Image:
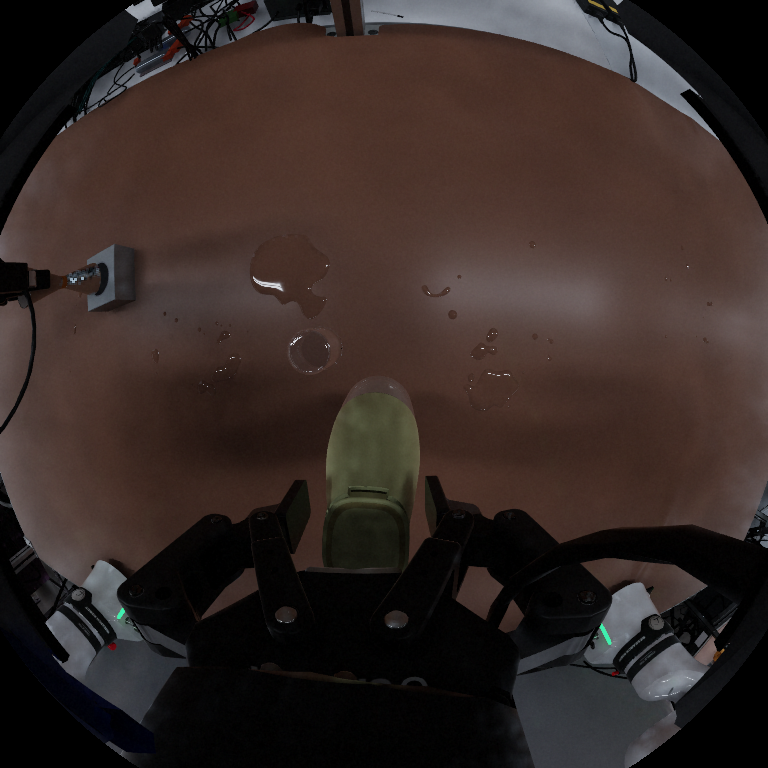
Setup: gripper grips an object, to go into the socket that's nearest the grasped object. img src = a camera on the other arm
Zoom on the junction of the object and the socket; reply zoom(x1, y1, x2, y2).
zoom(30, 220, 130, 320)
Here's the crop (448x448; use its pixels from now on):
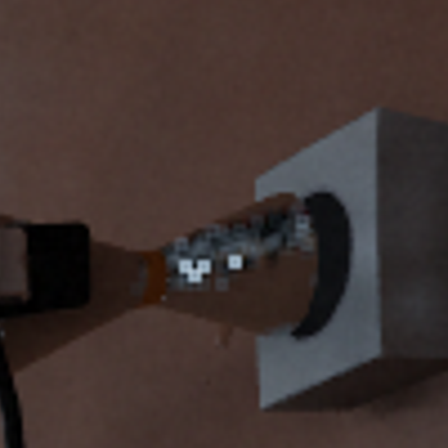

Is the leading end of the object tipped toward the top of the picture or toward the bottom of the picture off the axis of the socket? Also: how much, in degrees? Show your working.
Leading end at [279, 265]
50 mm back along its center line: [154, 277]
If it were straight, that would be at [156, 254]
The difference has a component of 23.7 px toward the bottom of the picture
At about 3.64 px/mm, that's 23.7 / 3.64 = 6.5 mm
Its tail end leans asin(6.5 / 50) = 7° that way, so its leading end points toward the top of the picture
=> 7 degrees up

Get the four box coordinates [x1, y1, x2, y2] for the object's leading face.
[242, 192, 318, 338]

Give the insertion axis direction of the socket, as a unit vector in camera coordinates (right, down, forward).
[0.01, -0.18, 0.98]

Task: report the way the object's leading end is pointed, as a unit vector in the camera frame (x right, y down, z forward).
[0.03, -0.30, 0.95]

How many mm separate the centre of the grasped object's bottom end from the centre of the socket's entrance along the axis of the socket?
10.0 mm

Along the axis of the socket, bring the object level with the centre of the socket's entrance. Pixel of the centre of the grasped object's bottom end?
[302, 267]
